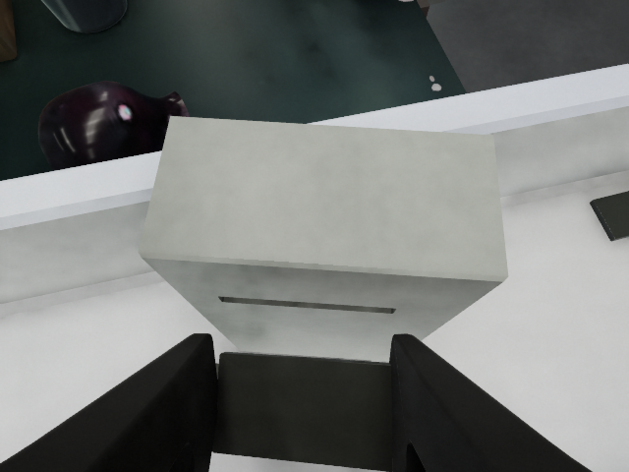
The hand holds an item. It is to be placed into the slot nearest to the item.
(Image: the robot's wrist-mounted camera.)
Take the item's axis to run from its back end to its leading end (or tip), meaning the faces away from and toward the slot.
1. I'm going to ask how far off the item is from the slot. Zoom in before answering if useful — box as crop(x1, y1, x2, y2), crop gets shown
crop(140, 172, 440, 472)
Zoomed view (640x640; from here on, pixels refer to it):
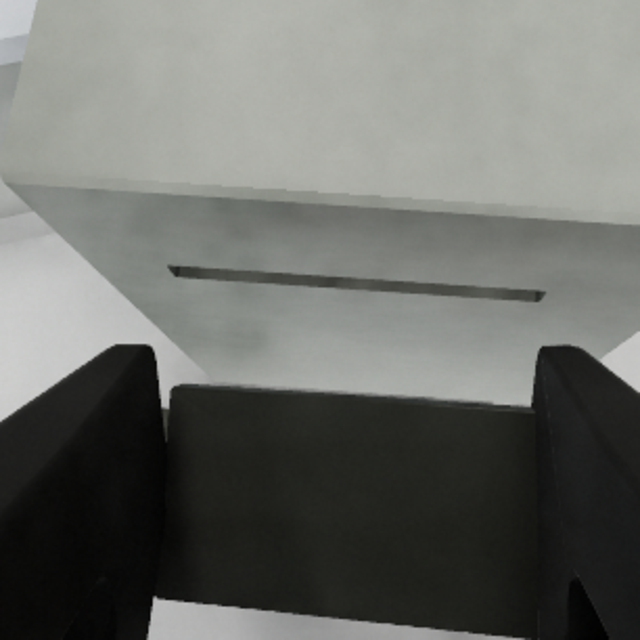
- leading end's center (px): [353, 396]
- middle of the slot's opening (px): [356, 284]
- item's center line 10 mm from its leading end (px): [346, 537]
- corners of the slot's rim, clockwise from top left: [165, 265], [547, 291], [539, 302], [175, 277]
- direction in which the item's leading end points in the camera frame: [0.05, -0.99, 0.16]

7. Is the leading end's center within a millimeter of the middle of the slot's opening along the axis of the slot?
no
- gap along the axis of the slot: 8.5 mm
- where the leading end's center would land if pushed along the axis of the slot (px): [362, 284]
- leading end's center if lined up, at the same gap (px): [347, 395]

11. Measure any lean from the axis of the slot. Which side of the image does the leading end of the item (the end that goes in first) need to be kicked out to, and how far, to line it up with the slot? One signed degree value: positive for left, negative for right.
-2°

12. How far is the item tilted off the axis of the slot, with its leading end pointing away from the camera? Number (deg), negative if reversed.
-13

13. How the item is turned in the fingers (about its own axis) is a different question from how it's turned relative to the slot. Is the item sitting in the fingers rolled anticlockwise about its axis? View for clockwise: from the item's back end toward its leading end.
yes

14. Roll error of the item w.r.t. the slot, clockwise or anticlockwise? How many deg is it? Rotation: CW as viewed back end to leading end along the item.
anticlockwise, 9°

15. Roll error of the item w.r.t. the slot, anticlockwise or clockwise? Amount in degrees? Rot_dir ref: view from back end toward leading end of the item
anticlockwise, 9°
